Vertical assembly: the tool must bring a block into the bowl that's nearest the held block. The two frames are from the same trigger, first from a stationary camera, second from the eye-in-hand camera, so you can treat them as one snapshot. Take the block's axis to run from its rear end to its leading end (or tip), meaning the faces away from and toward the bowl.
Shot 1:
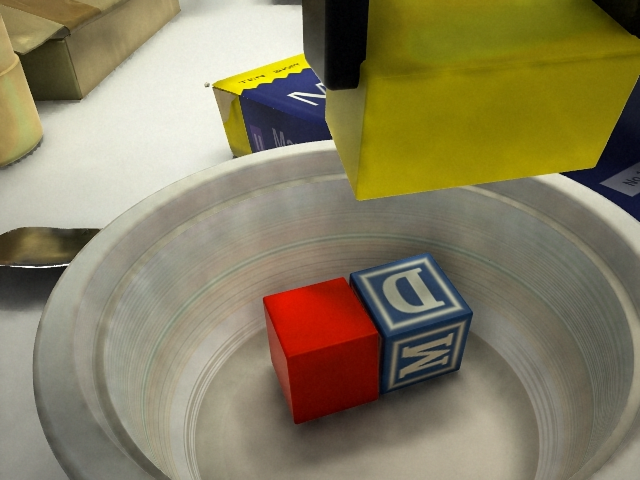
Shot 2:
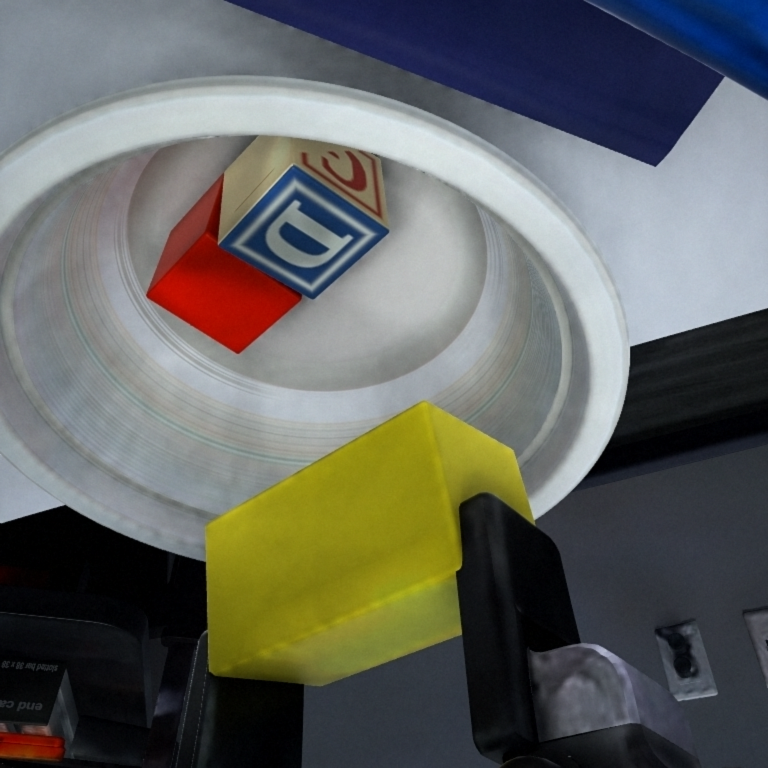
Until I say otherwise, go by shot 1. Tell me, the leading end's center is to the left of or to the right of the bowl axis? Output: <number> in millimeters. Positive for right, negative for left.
+22.2
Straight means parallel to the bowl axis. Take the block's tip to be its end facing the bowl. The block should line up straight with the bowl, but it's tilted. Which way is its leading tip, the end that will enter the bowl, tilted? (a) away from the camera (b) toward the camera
a
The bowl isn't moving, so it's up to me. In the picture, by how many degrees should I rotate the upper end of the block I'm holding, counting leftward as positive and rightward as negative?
6.4°
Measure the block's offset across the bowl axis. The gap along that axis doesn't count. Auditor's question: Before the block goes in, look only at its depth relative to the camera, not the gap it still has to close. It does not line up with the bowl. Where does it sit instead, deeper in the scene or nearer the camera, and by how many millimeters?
Deeper in the scene, 7.3 mm
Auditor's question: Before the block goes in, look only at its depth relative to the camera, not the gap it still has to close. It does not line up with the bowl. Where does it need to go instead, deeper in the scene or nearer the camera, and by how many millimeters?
Nearer the camera, 7.3 mm
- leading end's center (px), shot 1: x=455, y=143
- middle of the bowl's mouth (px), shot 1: x=358, y=270
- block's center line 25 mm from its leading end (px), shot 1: x=480, y=42
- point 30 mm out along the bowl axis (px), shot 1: x=355, y=164
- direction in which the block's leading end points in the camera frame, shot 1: [-0.03, 0.67, 0.74]
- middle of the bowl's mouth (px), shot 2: x=286, y=410
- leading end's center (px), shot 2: x=356, y=486
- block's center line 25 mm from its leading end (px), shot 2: x=375, y=616
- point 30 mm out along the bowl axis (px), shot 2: x=270, y=518
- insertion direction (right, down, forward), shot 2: [0.02, -0.72, 0.69]
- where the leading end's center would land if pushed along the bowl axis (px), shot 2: x=362, y=368
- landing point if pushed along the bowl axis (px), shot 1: x=446, y=256
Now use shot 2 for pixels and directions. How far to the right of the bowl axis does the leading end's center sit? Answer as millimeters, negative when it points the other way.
+16.3
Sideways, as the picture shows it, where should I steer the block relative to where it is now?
Further left
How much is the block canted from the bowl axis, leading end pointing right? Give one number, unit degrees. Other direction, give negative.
-11.5
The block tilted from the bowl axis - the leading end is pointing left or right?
left
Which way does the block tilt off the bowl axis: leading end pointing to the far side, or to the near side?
near side
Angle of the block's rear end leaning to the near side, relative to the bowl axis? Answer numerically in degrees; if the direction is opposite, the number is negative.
-8.2
